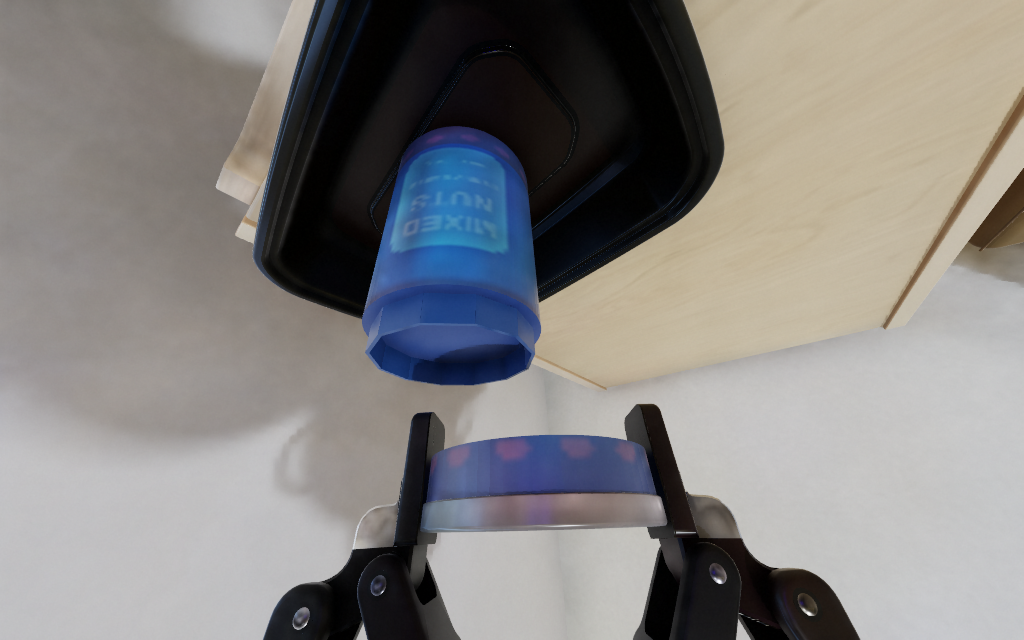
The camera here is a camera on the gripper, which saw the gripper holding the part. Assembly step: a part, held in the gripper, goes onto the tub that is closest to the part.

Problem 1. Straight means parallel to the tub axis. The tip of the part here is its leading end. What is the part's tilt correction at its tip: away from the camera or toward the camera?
The tip needs 5° toward the camera.

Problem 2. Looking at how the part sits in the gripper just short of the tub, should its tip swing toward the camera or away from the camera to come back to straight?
Its tip should swing 5° toward the camera.

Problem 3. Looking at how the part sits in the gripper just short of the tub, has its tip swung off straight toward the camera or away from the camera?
Its tip has swung 5° away from the camera.

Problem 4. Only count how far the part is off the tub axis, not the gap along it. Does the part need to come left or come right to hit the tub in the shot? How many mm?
Left, 31.1 mm

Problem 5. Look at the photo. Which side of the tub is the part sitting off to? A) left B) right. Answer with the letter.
B

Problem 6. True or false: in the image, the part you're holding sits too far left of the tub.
False
